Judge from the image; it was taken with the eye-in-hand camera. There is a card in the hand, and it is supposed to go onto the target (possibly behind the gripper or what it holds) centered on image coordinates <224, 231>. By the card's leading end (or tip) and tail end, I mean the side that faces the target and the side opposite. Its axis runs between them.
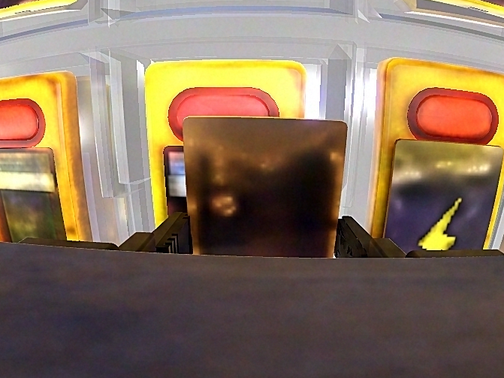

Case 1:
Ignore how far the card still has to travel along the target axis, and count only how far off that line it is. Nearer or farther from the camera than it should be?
nearer
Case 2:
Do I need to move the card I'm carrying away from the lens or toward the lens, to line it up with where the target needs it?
I need to move it away from the lens.
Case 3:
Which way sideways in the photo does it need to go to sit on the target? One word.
left
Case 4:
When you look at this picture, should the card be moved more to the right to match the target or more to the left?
left
